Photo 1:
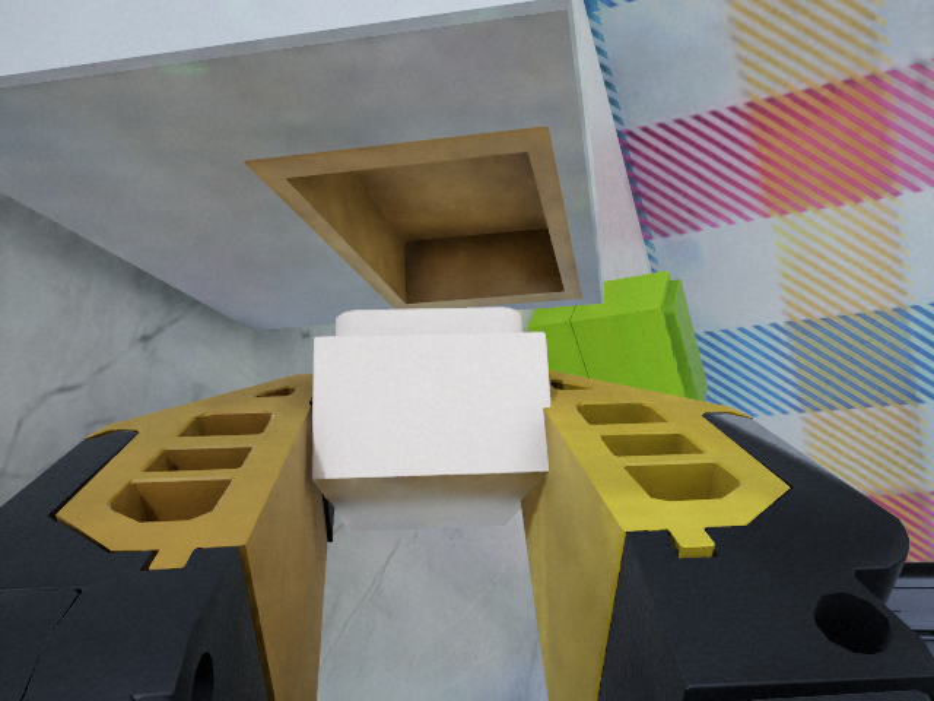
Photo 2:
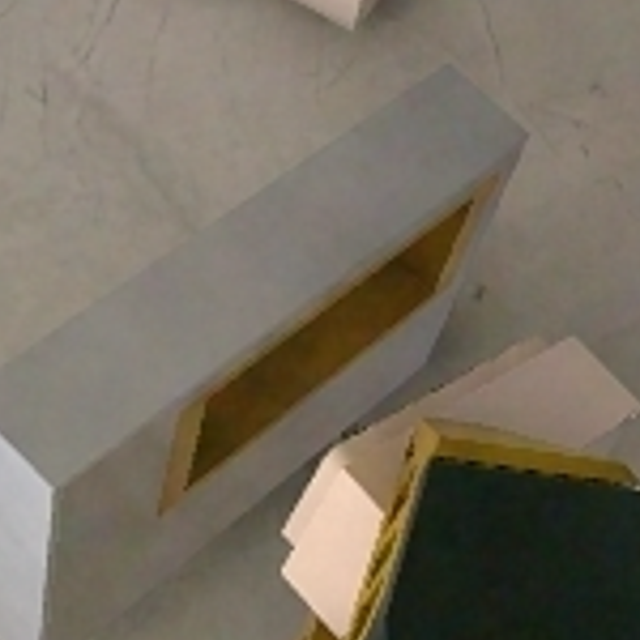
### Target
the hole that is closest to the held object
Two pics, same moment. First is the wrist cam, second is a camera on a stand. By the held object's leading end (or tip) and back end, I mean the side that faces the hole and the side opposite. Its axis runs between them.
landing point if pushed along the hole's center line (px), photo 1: (424, 251)
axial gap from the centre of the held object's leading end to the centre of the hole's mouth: 21.2 mm
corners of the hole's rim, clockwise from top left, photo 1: (285, 178), (528, 151), (564, 291), (405, 304)
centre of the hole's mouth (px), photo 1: (452, 245)
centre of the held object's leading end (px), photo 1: (426, 368)
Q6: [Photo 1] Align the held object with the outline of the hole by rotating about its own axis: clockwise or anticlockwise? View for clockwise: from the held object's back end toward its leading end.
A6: anticlockwise
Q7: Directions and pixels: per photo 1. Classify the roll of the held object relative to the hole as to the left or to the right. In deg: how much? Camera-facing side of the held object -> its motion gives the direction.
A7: right, 14°
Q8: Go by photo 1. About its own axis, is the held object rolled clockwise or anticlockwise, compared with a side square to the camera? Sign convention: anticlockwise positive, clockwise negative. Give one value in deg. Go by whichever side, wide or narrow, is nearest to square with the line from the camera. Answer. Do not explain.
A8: -1
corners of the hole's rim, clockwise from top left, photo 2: (207, 398), (476, 194), (432, 295), (184, 491)
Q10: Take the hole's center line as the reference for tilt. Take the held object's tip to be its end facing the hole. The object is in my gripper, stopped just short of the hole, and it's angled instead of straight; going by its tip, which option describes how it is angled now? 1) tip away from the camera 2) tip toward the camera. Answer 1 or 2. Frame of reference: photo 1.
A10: 1
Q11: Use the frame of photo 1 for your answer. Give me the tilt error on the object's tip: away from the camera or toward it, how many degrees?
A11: Away from the camera, 5°
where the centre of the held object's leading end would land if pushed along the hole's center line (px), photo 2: (333, 351)
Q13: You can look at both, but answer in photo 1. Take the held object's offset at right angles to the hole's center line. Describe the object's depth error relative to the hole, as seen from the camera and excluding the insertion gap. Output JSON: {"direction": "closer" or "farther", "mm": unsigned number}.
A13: {"direction": "farther", "mm": 2.8}
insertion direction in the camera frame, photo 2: [-0.72, -0.67, 0.18]
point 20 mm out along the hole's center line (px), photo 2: (410, 416)
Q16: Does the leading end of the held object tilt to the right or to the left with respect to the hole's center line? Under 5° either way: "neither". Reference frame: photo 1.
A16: neither
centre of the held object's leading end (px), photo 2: (415, 429)
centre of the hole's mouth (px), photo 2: (332, 341)
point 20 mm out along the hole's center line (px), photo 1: (455, 356)
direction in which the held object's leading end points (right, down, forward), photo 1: [-0.04, -0.95, 0.31]
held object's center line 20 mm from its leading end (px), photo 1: (430, 483)
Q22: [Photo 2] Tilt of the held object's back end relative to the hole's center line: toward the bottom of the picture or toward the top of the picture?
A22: down
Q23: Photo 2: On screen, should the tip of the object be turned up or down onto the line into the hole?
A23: down
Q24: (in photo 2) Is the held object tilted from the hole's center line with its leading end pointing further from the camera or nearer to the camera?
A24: further
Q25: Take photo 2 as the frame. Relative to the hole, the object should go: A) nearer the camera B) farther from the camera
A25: A
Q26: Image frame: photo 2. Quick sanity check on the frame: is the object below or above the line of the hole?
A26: Below
